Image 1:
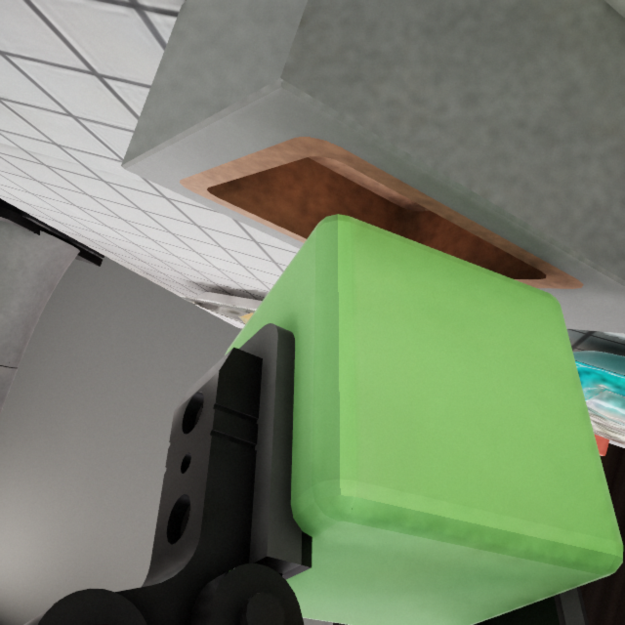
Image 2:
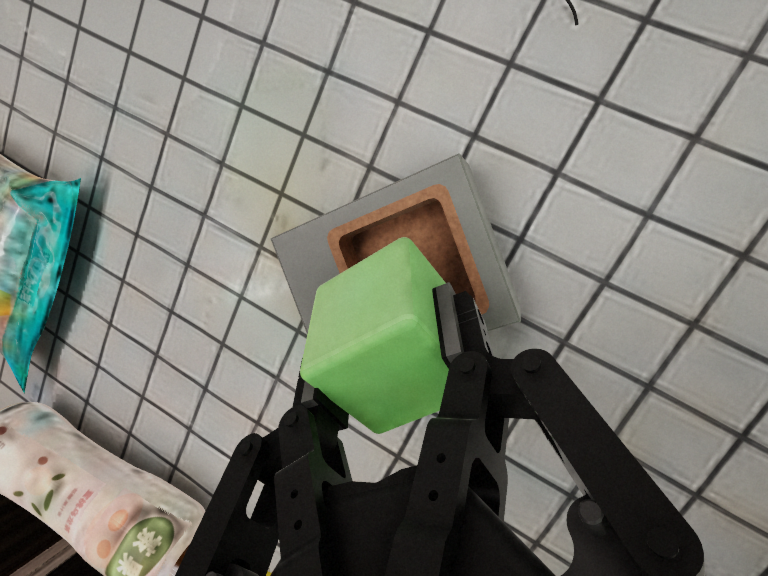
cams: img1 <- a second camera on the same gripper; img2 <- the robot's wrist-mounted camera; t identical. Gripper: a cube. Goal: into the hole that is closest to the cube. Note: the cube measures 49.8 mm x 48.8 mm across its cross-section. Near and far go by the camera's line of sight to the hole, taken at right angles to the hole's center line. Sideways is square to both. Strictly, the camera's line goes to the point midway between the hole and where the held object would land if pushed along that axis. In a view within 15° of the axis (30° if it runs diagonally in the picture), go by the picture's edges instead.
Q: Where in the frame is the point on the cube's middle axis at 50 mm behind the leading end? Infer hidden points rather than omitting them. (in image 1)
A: (397, 583)
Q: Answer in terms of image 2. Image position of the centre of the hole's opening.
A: (404, 270)
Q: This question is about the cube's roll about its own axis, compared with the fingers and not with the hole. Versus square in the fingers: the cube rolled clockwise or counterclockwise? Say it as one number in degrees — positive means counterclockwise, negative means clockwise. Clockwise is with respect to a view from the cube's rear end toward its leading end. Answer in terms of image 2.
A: +9
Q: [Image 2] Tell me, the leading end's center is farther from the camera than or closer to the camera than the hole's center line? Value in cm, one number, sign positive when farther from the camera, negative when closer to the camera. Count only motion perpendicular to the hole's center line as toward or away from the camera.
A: +0.6
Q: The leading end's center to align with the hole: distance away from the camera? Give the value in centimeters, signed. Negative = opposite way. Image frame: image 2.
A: -0.6
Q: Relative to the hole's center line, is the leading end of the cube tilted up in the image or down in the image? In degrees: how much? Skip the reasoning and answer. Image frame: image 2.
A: Up, 35°
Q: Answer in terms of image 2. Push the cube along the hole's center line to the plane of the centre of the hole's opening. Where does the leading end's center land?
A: (401, 289)
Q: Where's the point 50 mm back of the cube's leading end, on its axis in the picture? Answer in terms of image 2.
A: (391, 385)
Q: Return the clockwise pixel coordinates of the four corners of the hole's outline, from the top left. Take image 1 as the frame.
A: (200, 189), (323, 152), (556, 279), (390, 278)
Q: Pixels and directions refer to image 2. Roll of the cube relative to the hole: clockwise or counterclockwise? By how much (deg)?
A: Counterclockwise, 9°
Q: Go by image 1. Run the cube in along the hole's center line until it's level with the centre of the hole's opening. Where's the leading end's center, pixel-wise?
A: (408, 238)
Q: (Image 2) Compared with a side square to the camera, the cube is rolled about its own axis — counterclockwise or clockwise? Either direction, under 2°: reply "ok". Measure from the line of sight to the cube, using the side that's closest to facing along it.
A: Counterclockwise
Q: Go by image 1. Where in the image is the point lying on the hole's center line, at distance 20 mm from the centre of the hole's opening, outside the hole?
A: (336, 322)
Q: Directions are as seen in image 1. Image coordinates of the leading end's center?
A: (382, 322)
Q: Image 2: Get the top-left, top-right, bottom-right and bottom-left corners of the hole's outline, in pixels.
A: (336, 238), (437, 195), (478, 304), (374, 338)
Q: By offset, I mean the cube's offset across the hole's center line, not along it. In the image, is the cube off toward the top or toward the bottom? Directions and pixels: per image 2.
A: Bottom
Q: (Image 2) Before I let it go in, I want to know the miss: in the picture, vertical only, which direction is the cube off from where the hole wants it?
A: Down
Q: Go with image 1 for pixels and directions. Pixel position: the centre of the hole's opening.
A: (365, 231)
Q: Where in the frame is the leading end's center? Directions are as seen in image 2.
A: (390, 295)
